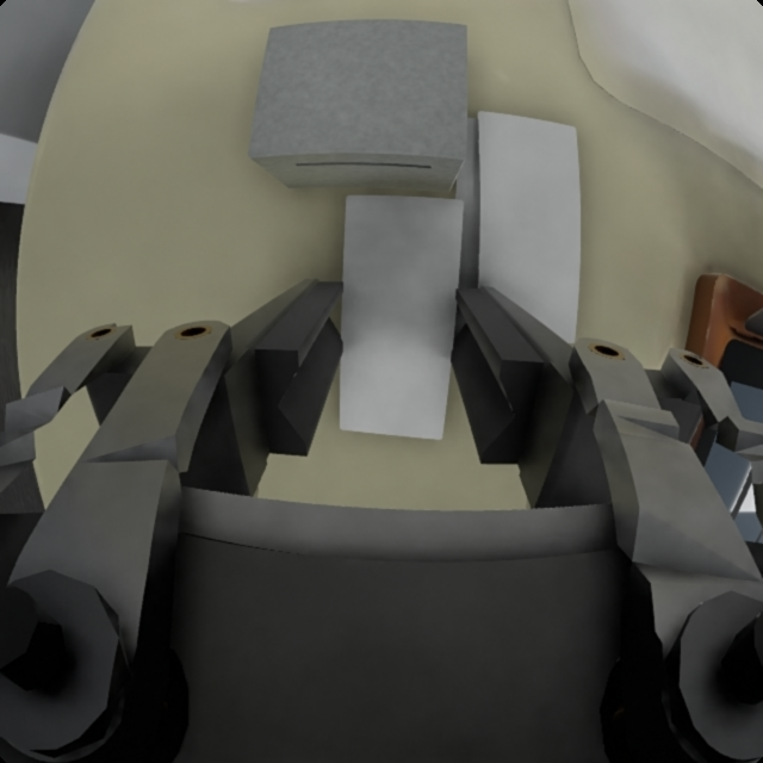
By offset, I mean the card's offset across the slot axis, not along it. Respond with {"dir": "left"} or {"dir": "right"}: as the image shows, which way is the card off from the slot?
{"dir": "right"}
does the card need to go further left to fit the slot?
yes
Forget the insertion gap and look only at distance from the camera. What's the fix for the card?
Move it toward the camera.
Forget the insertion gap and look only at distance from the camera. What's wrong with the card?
Too far from the camera.
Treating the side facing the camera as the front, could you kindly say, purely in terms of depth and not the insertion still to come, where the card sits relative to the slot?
Behind it
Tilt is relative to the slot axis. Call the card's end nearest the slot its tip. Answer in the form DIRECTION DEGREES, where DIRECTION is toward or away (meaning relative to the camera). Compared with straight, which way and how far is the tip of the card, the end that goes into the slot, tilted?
toward 3
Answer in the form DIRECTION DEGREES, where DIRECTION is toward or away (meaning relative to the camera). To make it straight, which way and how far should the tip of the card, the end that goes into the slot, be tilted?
away 3
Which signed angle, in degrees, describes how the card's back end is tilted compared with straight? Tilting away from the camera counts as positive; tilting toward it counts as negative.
+3°
